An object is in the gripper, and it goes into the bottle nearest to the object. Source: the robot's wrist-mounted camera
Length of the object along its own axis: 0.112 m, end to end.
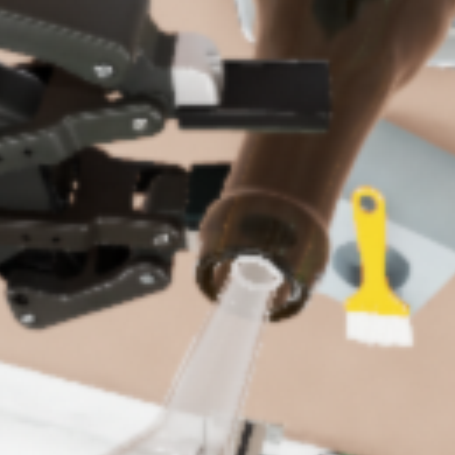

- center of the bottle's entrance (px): (250, 287)
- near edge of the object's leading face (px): (262, 255)
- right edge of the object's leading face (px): (282, 280)
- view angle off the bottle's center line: 54°
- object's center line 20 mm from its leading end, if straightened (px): (234, 341)
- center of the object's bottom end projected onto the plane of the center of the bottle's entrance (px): (259, 263)
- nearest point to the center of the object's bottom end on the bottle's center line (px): (248, 295)

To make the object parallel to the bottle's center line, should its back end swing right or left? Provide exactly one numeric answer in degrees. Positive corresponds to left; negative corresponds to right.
-3

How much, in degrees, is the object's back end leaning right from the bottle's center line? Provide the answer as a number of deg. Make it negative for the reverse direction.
-3

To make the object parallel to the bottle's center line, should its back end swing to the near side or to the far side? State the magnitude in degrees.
2° to the near side

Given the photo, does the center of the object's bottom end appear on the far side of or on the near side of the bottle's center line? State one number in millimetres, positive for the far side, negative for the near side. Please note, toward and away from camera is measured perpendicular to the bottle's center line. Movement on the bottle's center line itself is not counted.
-10.4
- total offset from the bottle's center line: 10.4 mm
